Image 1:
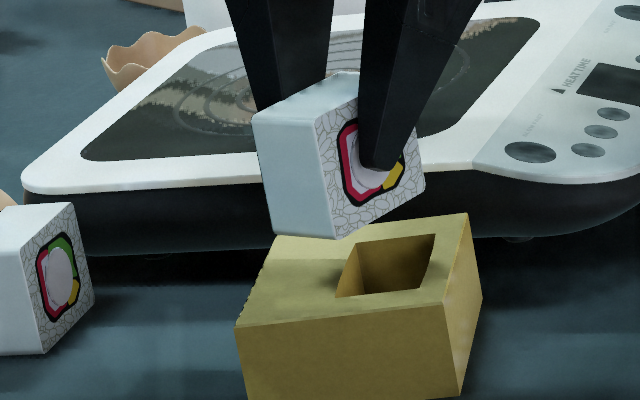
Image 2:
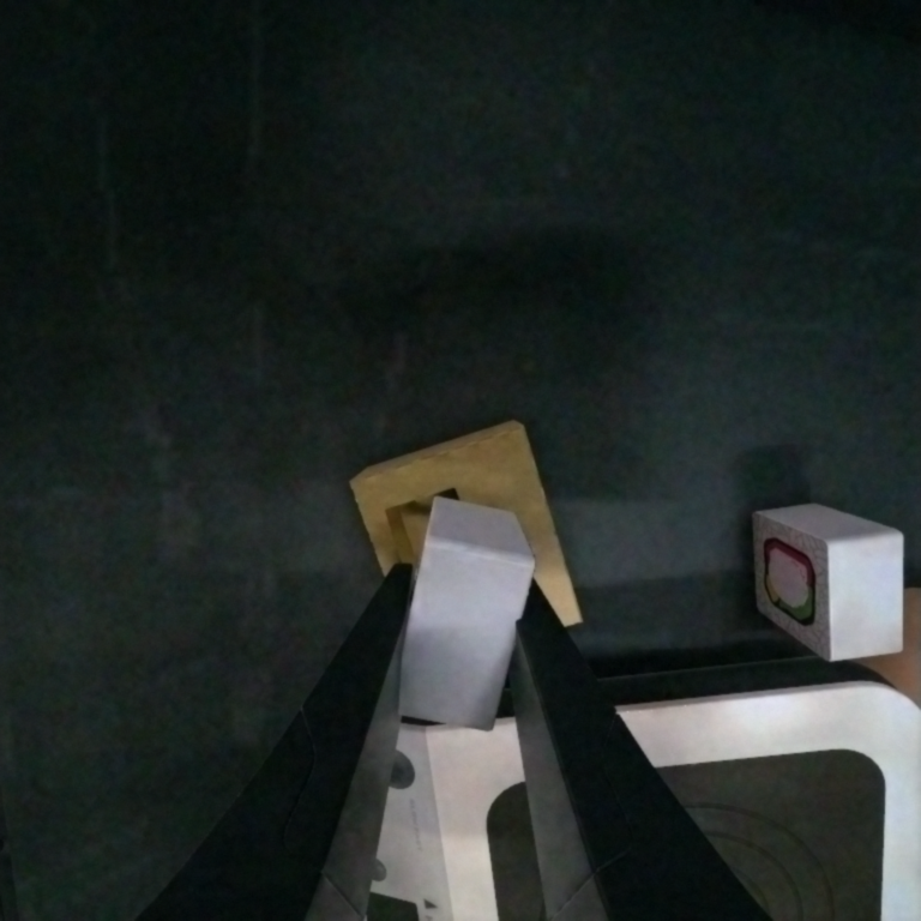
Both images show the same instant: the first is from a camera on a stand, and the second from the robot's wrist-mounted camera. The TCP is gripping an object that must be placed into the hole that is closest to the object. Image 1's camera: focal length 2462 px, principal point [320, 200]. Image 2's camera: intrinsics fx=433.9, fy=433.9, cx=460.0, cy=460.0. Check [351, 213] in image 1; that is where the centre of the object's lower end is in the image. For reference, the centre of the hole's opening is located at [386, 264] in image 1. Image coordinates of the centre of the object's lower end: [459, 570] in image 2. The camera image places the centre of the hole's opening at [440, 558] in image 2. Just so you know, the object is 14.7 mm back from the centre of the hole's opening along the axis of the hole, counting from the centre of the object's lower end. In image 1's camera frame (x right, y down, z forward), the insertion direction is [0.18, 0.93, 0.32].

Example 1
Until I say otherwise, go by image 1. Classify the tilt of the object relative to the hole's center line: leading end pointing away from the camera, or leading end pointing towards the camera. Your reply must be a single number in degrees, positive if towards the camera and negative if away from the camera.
1

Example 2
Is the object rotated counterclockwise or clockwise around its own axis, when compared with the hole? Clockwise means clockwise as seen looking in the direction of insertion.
clockwise

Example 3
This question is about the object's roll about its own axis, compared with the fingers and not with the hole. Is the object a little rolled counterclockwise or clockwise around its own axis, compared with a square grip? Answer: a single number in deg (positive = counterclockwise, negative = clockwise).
-12

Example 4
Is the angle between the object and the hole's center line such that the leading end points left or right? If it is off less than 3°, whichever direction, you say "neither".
neither

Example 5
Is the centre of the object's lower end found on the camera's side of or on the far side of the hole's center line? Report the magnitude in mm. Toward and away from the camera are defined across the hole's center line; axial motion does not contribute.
0.4 mm to the far side

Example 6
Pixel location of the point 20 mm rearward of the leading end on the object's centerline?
[336, 136]

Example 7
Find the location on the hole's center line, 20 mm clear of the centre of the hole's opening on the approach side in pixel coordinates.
[372, 189]

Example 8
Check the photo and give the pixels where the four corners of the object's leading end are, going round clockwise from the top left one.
[273, 237], [364, 185], [427, 190], [336, 242]

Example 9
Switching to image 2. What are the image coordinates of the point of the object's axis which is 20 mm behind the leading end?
[459, 610]

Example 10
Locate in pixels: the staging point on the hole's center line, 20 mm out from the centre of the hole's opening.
[436, 589]

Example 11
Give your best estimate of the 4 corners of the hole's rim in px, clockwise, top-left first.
[382, 510], [456, 486], [495, 604], [425, 626]

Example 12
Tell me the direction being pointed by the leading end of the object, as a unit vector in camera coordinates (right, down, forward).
[-0.01, -0.17, 0.99]

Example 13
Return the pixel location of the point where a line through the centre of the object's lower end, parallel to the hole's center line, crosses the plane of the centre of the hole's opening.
[459, 549]

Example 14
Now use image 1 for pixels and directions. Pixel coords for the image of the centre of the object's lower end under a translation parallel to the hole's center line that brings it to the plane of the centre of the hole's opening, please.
[361, 269]
